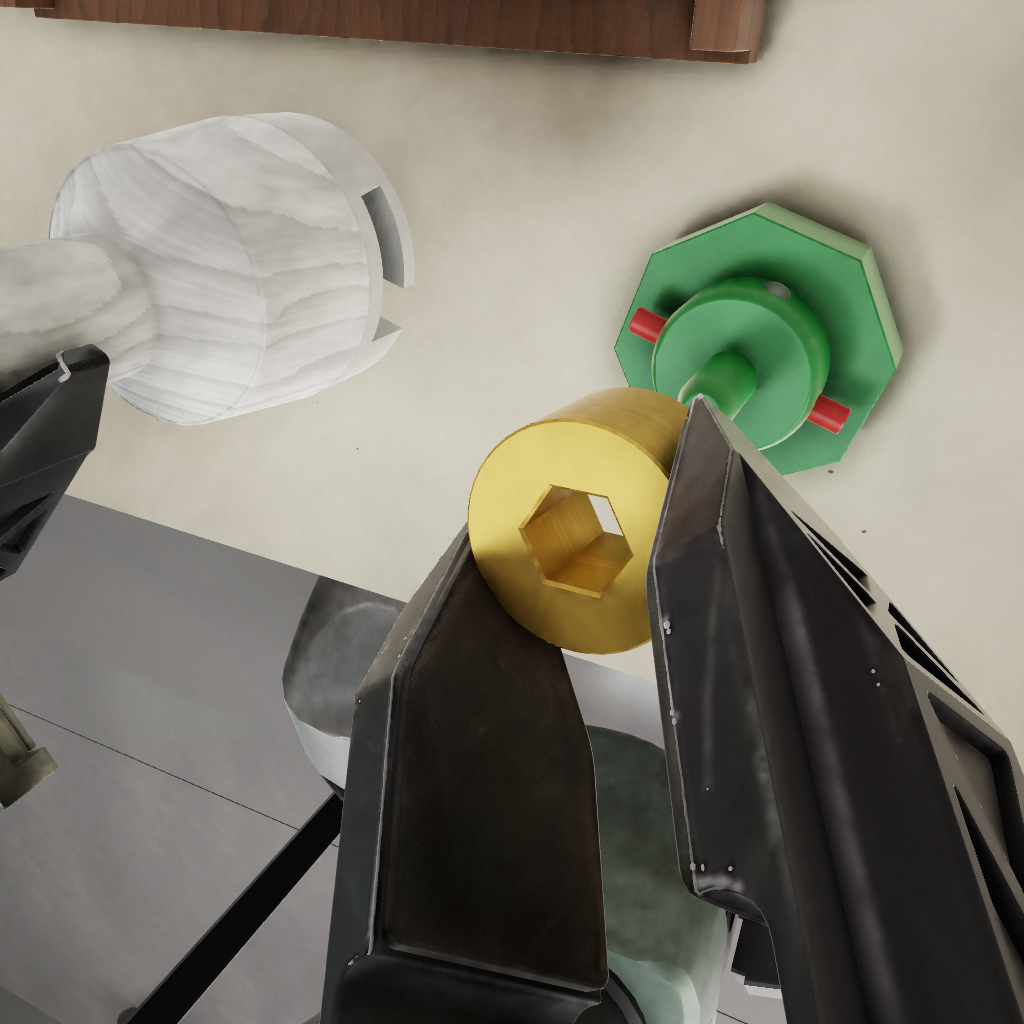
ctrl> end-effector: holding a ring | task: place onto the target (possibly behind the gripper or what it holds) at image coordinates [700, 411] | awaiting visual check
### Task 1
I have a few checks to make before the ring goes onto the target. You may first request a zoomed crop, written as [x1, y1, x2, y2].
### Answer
[450, 310, 800, 660]
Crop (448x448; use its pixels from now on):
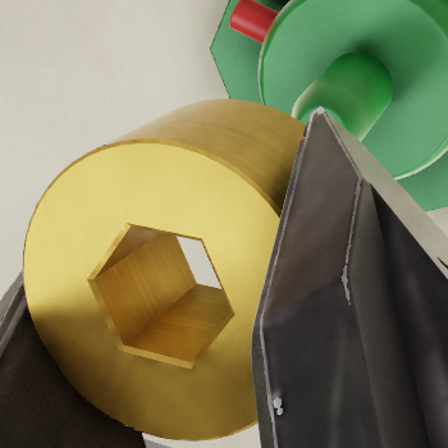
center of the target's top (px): [320, 130]
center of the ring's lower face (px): [233, 236]
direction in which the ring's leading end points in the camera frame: [0.46, -0.30, 0.83]
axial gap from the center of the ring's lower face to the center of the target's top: 33.3 mm
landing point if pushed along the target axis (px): [330, 120]
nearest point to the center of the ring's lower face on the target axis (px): [222, 247]
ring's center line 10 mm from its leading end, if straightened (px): [194, 282]

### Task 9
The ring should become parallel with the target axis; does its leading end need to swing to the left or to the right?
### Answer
left

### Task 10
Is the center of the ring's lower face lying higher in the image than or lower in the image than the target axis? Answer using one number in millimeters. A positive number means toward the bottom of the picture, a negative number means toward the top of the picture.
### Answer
-1.4

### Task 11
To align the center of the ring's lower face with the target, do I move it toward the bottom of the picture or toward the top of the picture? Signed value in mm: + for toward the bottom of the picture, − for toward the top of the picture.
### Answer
1.4

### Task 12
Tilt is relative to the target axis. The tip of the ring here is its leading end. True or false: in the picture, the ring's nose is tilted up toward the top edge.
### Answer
False

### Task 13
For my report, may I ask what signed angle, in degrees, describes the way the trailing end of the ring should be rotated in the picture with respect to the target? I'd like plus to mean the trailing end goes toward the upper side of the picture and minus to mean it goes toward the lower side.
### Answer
-6.7°

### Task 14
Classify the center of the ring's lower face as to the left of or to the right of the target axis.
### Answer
right

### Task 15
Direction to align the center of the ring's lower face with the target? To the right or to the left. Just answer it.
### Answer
left
